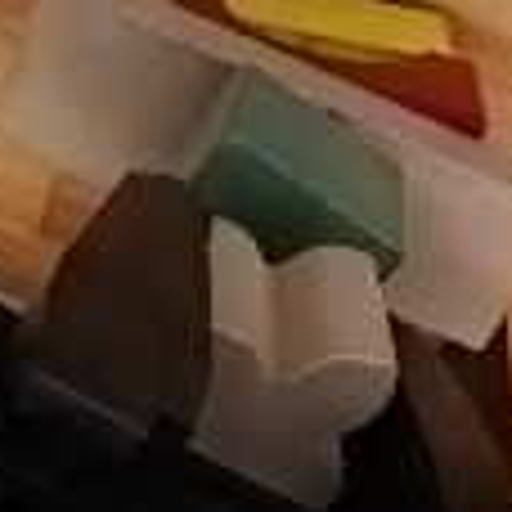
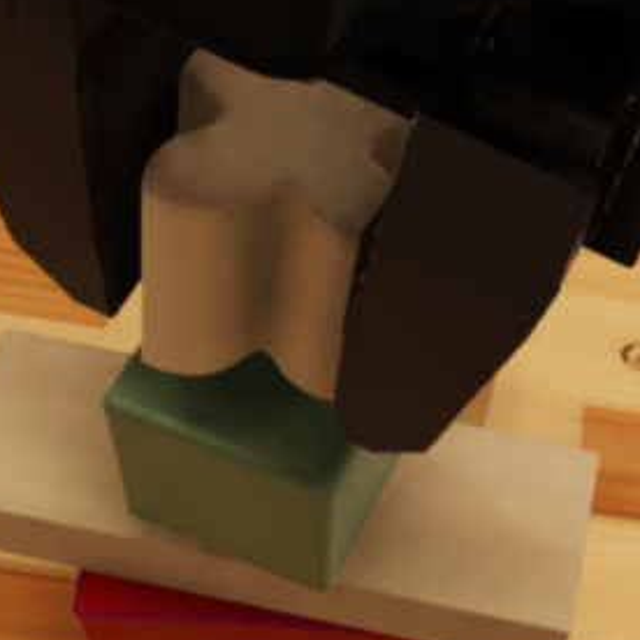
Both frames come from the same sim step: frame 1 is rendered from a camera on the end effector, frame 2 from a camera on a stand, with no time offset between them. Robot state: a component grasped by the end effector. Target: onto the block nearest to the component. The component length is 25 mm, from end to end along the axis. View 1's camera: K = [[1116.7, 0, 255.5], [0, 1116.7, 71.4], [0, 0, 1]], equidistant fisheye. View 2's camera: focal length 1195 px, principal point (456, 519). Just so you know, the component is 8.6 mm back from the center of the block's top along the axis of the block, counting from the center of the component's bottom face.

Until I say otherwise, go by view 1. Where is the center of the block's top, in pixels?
(257, 276)

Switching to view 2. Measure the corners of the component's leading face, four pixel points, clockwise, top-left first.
(181, 202), (389, 246), (366, 414), (136, 370)

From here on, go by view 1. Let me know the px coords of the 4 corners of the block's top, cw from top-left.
(228, 137), (410, 259), (282, 398), (111, 290)

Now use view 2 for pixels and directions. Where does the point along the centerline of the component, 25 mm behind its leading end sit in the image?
(294, 132)

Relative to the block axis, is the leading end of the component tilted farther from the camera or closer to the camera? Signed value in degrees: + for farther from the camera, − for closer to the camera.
-1

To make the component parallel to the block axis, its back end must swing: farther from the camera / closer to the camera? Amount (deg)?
Closer, 1°

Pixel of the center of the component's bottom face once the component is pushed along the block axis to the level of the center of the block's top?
(273, 350)

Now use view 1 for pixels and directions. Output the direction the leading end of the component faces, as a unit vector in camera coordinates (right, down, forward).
[-0.02, -0.34, 0.94]

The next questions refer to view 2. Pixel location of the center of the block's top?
(269, 351)

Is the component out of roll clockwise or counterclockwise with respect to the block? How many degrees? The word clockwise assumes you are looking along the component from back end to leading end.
Counterclockwise, 18°

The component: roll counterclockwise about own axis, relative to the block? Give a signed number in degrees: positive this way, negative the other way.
18

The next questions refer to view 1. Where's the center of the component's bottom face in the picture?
(253, 311)

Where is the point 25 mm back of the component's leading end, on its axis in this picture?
(258, 434)

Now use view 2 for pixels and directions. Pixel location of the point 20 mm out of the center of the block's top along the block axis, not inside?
(261, 235)

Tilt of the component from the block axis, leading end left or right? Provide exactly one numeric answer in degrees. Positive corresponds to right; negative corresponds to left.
-7

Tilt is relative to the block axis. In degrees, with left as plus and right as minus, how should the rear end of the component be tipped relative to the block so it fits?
+7°

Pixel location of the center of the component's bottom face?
(270, 304)

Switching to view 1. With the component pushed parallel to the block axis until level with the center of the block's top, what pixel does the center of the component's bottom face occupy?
(260, 276)

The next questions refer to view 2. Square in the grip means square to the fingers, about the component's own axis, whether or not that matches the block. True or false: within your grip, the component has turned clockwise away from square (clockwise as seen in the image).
False

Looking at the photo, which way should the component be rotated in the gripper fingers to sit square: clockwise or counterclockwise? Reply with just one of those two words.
clockwise
